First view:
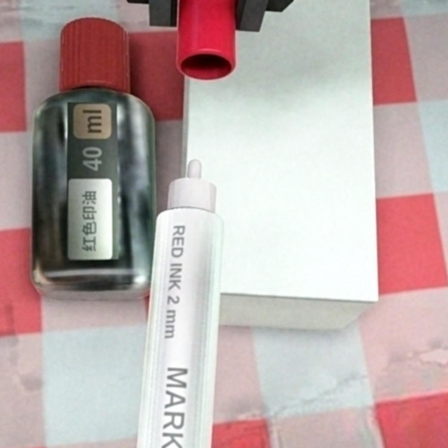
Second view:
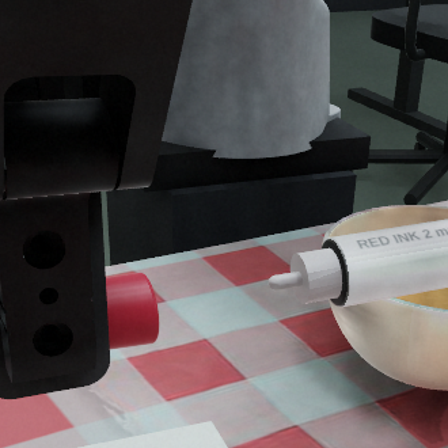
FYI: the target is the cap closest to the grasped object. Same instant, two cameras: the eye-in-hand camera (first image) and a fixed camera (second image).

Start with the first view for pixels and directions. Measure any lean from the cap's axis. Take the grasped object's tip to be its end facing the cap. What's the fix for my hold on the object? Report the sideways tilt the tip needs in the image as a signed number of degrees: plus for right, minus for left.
-3.1°

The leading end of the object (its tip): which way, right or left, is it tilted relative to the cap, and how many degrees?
Right, 3.1°

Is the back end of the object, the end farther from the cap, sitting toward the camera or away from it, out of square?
Toward the camera

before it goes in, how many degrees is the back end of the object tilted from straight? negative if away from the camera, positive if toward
+3.7°

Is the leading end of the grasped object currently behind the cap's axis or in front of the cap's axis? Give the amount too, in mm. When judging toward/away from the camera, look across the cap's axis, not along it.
In front, 2.9 mm

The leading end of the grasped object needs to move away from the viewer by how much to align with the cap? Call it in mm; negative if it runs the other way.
2.9

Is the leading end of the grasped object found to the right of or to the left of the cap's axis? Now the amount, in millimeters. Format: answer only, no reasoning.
Left, 2.2 mm

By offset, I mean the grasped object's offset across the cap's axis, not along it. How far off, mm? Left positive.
2.2 mm
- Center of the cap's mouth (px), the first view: [206, 67]
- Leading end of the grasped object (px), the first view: [195, 159]
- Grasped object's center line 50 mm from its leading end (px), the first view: [178, 380]
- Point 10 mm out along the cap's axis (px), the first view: [205, 106]
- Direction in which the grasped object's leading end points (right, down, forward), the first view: [0.05, -0.95, 0.30]
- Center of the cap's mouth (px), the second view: [148, 307]
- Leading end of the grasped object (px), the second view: [268, 284]
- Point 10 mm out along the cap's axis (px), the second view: [197, 300]
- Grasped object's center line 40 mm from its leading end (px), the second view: [438, 255]
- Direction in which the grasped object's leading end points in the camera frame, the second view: [-0.91, 0.21, -0.35]
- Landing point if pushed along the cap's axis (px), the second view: [152, 300]
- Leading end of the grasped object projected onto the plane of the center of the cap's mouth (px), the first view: [196, 60]

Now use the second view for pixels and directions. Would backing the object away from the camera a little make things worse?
No

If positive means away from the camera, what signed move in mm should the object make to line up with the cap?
+3.4 mm
